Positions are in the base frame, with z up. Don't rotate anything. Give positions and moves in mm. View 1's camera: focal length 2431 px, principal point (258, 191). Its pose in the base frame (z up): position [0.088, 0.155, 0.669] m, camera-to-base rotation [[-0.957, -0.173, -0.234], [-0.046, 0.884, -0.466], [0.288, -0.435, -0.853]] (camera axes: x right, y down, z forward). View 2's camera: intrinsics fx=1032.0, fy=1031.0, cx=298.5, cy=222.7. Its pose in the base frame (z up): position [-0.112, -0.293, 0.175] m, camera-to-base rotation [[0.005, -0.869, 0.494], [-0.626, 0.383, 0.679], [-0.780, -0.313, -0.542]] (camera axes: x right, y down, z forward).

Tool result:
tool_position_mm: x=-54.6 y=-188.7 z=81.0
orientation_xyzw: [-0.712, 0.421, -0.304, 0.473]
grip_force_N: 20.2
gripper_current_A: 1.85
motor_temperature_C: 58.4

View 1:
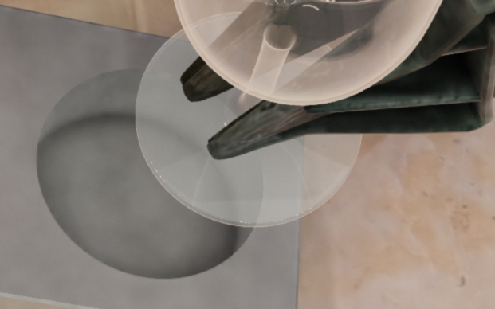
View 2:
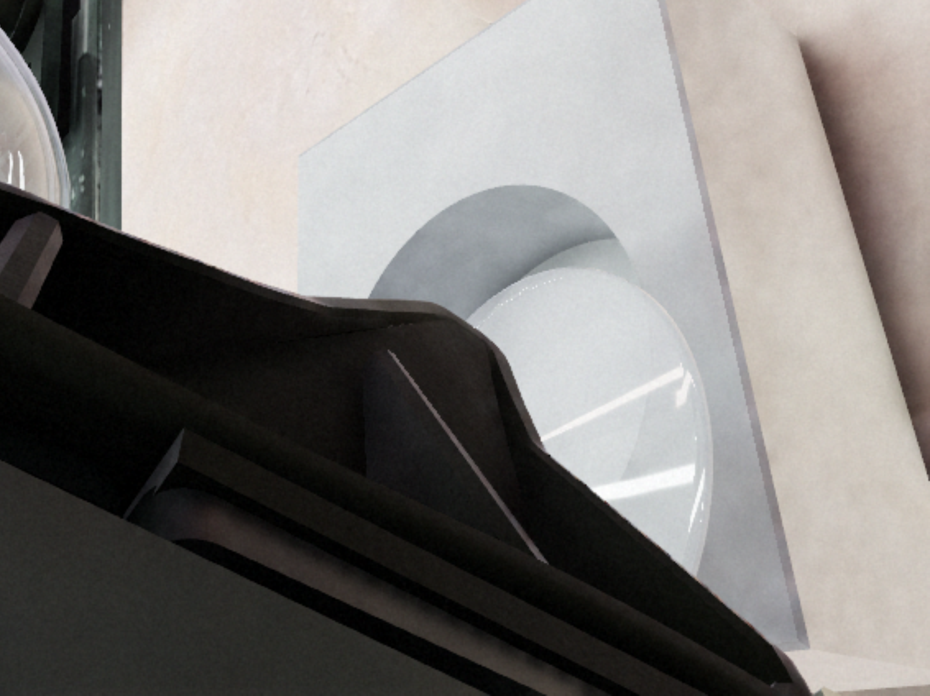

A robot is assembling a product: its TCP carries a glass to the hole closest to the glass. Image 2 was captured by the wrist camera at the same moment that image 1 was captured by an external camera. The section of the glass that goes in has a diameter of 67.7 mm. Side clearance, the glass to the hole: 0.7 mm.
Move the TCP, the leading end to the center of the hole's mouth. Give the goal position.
x=-28.8 y=-171.8 z=69.4

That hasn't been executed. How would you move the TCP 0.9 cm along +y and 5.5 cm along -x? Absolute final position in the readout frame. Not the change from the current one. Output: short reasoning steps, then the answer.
Now at x=-54.6 y=-188.7 z=81.0
Move by x=-55.0 y=9.0 z=0.0
x: -54.6 - 55.0 = -109.6
y: -188.7 + 9.0 = -179.7
z: 81.0 + 0.0 = 81.0
Answer: x=-109.6 y=-179.7 z=81.0
